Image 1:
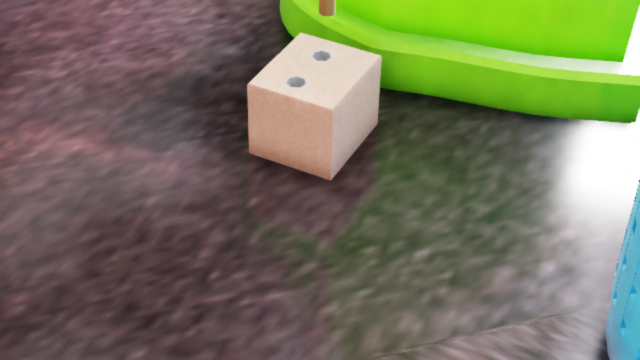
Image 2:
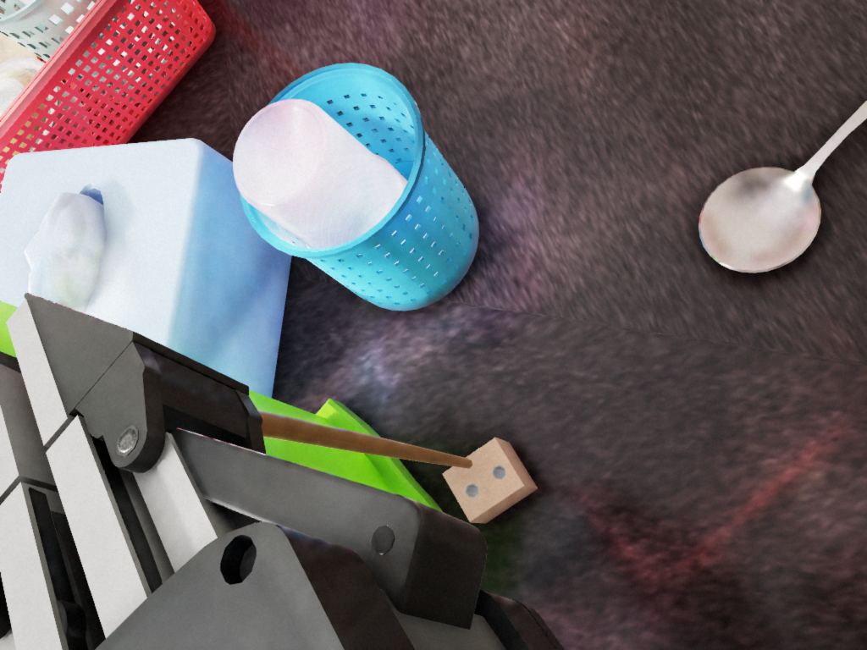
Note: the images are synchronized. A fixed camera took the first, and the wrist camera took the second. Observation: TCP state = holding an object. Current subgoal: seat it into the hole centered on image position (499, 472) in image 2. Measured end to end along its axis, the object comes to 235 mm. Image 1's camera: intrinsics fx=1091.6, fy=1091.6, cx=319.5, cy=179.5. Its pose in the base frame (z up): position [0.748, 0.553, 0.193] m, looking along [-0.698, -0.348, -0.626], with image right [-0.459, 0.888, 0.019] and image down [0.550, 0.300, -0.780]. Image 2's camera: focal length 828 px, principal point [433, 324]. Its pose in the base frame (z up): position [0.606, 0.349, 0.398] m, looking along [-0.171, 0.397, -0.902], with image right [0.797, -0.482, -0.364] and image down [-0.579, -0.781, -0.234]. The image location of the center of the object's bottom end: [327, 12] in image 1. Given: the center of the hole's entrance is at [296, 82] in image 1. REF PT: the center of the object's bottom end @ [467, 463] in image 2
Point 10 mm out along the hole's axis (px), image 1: [296, 51]
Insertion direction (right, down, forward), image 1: [-0.02, 0.78, 0.63]
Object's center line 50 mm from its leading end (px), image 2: [425, 455]
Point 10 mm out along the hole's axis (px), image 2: [492, 470]
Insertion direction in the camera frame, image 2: [0.36, 0.23, 0.90]
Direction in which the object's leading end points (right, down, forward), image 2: [0.37, 0.22, 0.90]
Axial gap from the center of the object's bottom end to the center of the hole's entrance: 21.1 mm
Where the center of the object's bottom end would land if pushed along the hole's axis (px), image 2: [482, 467]
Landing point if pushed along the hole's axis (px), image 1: [325, 78]
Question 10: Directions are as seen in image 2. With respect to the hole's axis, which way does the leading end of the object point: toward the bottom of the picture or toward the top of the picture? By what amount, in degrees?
Up, 1°
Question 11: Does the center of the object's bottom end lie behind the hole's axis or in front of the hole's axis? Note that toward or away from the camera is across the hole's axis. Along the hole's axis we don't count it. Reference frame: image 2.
Behind
